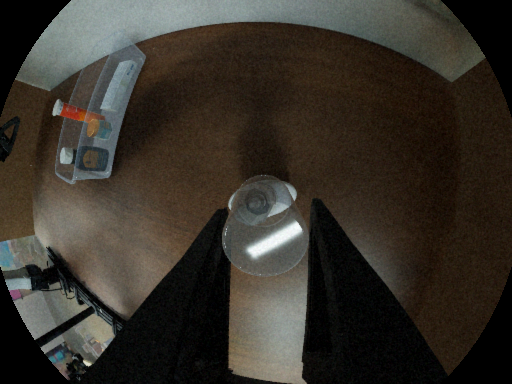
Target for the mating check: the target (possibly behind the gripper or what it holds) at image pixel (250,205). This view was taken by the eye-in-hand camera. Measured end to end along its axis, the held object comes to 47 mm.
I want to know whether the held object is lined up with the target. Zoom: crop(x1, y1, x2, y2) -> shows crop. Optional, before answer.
crop(190, 150, 320, 280)
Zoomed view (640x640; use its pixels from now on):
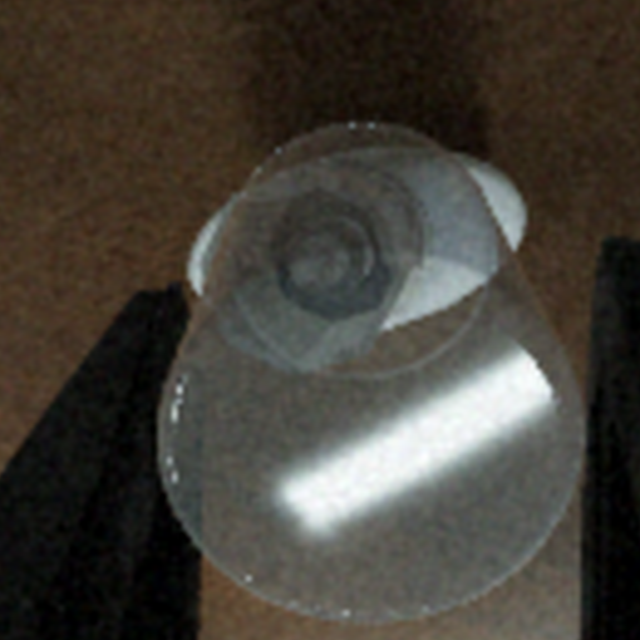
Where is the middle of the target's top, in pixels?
(299, 273)
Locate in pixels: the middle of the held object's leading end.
(361, 256)
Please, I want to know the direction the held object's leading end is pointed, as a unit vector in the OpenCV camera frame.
[0.02, -0.25, 0.97]
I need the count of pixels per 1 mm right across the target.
7.9
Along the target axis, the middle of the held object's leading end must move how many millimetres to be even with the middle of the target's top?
Hard to tell from nearly end-on: probably 0 to 12 mm. A side view would settle it.
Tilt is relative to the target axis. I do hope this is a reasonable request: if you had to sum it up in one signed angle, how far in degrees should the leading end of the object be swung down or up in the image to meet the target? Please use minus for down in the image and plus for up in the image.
-13°
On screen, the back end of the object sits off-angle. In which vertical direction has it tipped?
Down
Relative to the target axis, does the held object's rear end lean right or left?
Right
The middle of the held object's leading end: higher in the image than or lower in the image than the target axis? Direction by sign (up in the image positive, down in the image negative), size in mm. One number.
2.8
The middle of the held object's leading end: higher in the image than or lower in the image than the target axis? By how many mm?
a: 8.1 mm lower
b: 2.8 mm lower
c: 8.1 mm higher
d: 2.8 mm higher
d
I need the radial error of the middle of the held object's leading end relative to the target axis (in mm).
9.0
